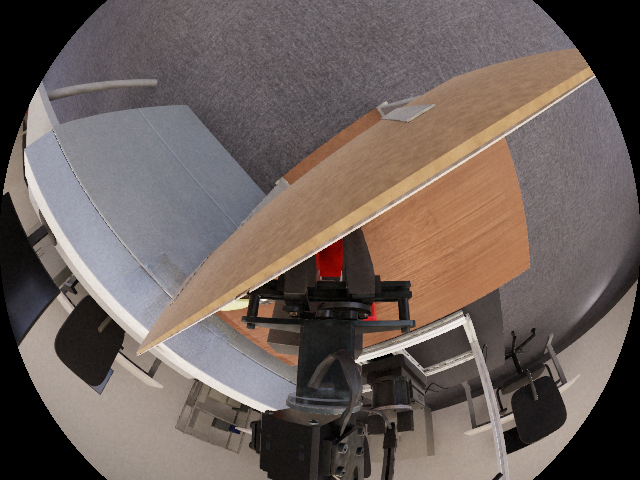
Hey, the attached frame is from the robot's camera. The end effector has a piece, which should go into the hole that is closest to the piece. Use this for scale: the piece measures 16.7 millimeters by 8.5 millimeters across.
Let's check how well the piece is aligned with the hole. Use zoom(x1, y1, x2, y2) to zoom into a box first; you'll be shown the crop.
zoom(270, 210, 370, 310)
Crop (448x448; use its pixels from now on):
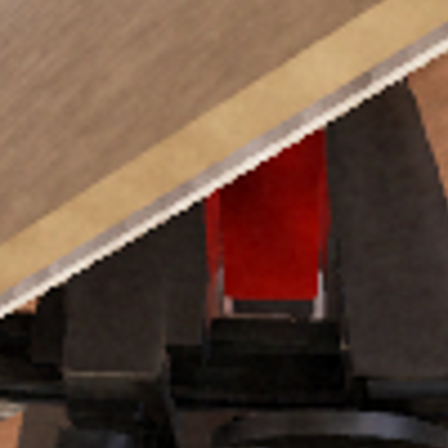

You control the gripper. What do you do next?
Tilt the piece's back end 3° to the near side, pivoting on its leading end. Twist it 3° clockwise, as seen from its back end. Shift the piece 4 mm to the far side. Then push it straight in.

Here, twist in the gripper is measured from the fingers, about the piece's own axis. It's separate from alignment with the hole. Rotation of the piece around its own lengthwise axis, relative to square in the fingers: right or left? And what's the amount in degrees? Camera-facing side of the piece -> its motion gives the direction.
0°
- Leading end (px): (271, 281)
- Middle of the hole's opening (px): (270, 294)
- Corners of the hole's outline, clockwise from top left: (227, 271), (317, 276), (315, 317), (223, 312)
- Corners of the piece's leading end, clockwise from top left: (226, 262), (317, 263), (317, 300), (224, 300)
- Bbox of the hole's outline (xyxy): [223, 271, 317, 317]
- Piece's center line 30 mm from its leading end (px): (269, 170)
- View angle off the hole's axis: 32°
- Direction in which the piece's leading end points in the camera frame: [0.05, 0.70, 0.71]
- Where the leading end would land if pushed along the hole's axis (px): (271, 312)
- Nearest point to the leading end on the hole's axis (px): (270, 262)
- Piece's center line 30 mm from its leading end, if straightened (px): (270, 177)
